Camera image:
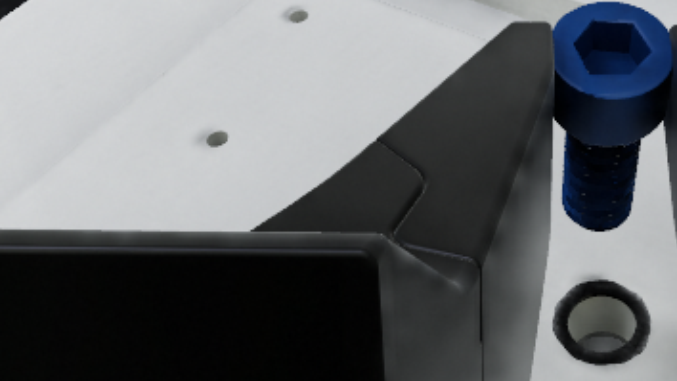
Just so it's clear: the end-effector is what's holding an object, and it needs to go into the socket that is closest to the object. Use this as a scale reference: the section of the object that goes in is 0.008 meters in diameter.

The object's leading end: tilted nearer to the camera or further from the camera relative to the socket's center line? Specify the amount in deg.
8° further

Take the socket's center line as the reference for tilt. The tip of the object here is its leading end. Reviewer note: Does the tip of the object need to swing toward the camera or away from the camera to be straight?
The tip needs to swing 8° toward the camera.

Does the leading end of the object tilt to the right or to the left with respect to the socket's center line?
left

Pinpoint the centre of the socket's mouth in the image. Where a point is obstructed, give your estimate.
[601, 321]

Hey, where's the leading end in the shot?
[596, 202]

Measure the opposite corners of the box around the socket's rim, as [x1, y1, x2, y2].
[567, 292, 636, 352]

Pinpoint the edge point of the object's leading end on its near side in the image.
[597, 233]

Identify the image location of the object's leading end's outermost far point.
[596, 173]

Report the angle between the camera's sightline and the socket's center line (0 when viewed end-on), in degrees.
34

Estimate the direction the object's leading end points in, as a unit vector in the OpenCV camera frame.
[0.00, 0.68, 0.73]

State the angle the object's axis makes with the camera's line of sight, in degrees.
32

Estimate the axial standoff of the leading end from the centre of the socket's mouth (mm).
23

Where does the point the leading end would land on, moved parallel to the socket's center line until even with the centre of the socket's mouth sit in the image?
[600, 319]
